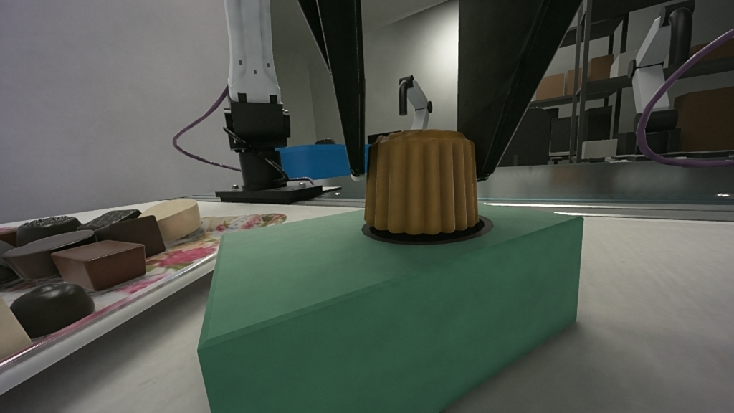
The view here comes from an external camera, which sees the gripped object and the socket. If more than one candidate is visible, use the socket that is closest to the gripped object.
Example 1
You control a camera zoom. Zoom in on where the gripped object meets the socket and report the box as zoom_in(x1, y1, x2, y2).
zoom_in(320, 100, 560, 340)
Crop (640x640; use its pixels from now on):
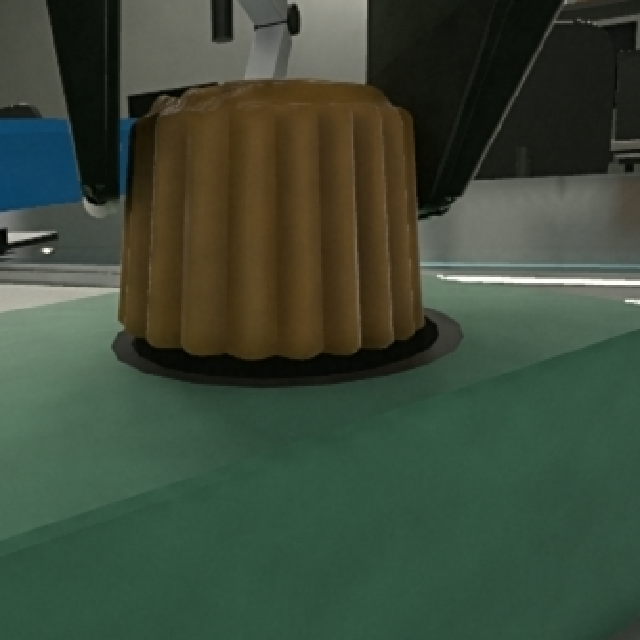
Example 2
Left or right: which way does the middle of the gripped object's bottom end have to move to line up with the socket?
right
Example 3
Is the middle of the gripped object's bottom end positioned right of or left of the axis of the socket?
left
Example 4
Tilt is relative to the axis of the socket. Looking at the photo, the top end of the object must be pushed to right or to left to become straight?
left
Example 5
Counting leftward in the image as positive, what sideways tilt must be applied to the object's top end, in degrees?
3°
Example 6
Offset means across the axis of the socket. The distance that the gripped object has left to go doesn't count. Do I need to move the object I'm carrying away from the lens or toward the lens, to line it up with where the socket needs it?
I need to move it away from the lens.
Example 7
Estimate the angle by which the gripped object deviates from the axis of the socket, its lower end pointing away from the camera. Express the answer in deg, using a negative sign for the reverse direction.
-1
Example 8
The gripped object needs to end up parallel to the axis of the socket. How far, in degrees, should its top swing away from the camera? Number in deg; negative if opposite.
-1
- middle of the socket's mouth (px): (279, 329)
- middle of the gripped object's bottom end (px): (266, 317)
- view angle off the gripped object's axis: 77°
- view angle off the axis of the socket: 75°
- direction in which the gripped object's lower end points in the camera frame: [0.03, 0.98, 0.18]
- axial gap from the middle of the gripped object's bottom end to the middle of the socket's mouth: 2 mm
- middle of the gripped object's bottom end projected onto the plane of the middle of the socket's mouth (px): (267, 334)
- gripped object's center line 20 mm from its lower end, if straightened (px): (257, 108)
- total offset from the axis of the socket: 2 mm
